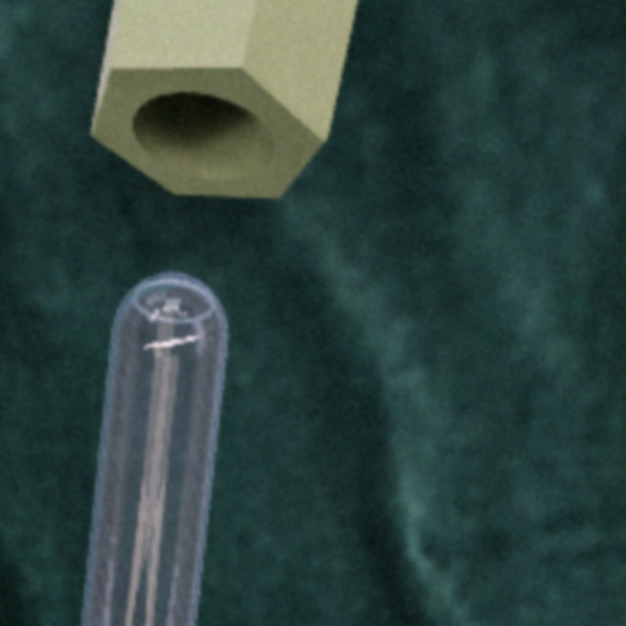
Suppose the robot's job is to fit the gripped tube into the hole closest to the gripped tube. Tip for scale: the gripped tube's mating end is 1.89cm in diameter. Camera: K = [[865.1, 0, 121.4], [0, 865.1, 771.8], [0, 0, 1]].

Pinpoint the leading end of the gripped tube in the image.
x=176, y=279
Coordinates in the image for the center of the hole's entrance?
x=203, y=139
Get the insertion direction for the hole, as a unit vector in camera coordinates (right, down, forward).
[0.20, -0.97, -0.16]
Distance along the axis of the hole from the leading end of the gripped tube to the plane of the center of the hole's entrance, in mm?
22 mm
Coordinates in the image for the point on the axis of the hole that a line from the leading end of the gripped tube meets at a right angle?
x=175, y=284
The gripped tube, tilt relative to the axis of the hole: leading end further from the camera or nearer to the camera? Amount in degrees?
further, 6°
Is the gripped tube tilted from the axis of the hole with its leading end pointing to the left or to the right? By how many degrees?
left, 5°
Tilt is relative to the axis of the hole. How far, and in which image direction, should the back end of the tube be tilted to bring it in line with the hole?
5° to the left
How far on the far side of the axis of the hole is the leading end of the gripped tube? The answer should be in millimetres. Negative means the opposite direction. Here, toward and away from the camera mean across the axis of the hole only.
-2
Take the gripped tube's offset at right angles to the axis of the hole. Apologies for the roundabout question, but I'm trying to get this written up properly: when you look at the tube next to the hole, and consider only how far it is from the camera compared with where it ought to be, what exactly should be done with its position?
Move it farther from the camera
